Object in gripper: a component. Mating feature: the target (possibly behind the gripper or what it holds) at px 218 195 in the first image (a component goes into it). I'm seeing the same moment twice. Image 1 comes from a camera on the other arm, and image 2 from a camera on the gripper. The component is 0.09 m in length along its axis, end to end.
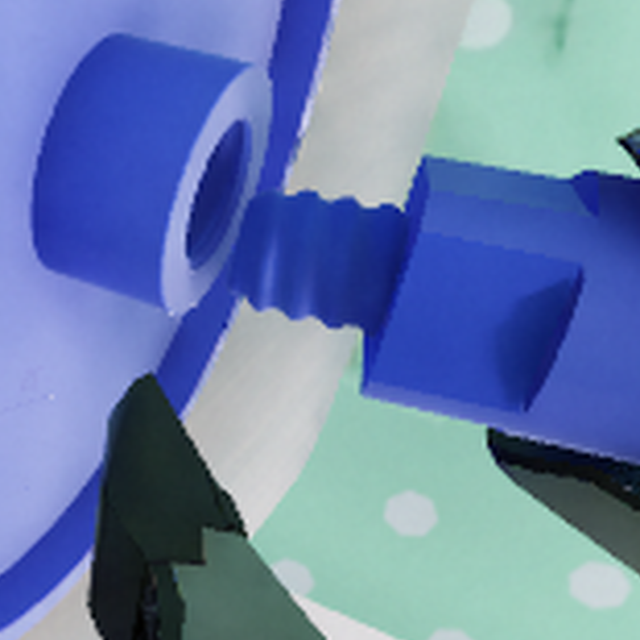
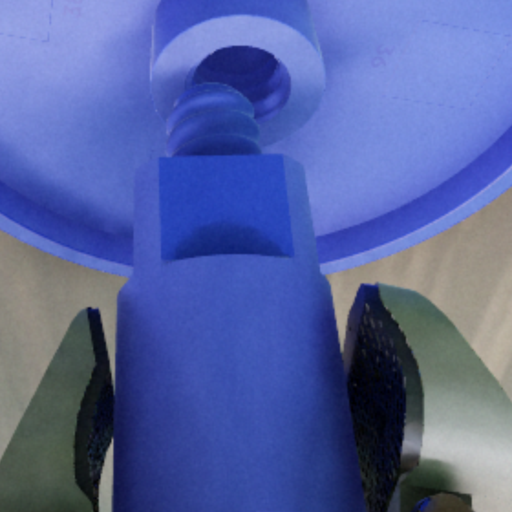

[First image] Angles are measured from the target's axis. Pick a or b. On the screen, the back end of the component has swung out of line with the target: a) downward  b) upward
b
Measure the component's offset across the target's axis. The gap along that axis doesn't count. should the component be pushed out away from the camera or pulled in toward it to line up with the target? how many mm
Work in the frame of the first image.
pulled in toward the camera, 2 mm
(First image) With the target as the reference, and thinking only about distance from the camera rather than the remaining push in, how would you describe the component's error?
Further from the camera than the target
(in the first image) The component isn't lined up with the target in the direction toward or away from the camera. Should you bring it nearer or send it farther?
Nearer
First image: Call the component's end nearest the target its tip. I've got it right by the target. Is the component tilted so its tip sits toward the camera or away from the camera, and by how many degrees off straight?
Tip toward the camera, 13°
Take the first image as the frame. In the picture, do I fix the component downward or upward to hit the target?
Fix it upward in the picture.
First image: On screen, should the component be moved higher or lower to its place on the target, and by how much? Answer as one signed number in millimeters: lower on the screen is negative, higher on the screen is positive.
+7 mm
